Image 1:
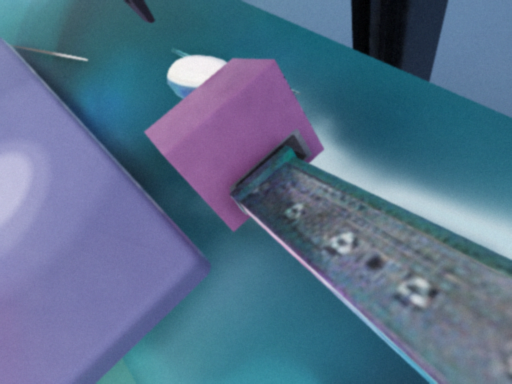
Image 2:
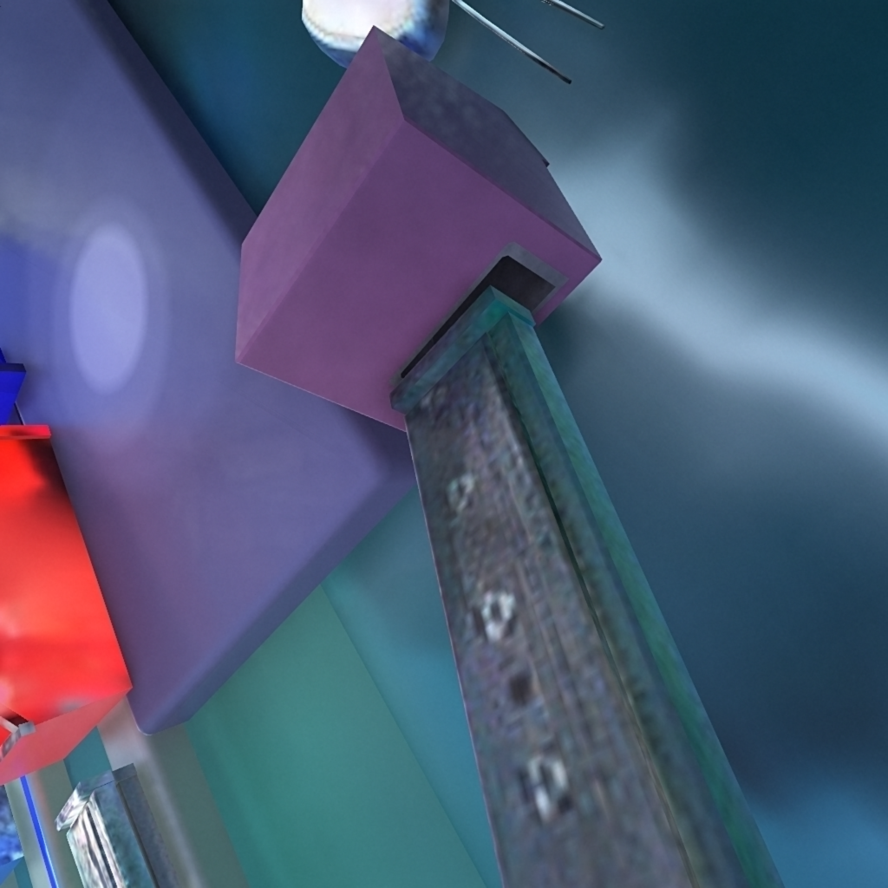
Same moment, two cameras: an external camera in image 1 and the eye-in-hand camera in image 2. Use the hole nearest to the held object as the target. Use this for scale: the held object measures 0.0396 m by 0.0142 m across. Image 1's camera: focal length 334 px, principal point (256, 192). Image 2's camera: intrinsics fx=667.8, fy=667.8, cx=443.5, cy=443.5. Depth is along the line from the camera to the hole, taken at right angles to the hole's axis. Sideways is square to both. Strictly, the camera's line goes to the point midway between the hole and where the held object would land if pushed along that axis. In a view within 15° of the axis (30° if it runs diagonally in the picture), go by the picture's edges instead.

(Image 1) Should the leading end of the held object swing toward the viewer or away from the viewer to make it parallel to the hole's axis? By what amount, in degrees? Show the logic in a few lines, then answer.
If it were straight, the held object would be seen about 33° from end-on
It's seen about 34° from end-on
Its rear end leans 34 - 33 = 1° away from the viewer, so its leading end points toward the viewer
Final answer: 1° away
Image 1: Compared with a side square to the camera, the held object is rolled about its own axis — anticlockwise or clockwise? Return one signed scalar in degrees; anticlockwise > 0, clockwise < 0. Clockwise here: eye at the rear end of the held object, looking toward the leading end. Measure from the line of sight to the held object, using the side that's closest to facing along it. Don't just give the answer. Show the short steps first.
Across its leading end, its midline runs from (235, 202) to (291, 154)
Square to the camera, that would run from (243, 208) to (284, 146)
So it's rolled about 19° clockwise
Final answer: -19
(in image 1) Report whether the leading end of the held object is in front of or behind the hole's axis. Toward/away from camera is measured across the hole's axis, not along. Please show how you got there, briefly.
Image 1: leading end at (263, 177), hole at (272, 170)
Image 2: leading end at (455, 353), hole at (474, 333)
Let g be the gap along the axis, d the offset away from image 1's camera, and s the offset downward in image 1
s ≈ 5.8 mm
In image 1 it looks -1.8 mm out along the axis: 0.56 g + 0.83 d - 0.02 s = -1.8
In image 2 it looks -5.9 mm across the axis (right is positive): 0.81 d - 0.59 s = -5.9
Solving: g = 1.5 mm, d = -3.1 mm
Final answer: In front
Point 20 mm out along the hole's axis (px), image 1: (291, 182)
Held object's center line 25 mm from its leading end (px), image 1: (288, 194)
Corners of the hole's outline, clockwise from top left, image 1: (234, 185), (293, 133), (307, 156), (251, 206)
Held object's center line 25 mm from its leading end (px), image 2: (477, 423)
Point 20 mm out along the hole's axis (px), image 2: (491, 386)
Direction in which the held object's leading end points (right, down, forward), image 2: [-0.19, -0.73, 0.66]
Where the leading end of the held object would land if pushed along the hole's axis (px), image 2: (454, 348)
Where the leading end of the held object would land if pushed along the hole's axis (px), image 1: (262, 176)
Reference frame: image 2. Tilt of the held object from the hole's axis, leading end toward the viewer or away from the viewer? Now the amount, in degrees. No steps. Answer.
1° toward
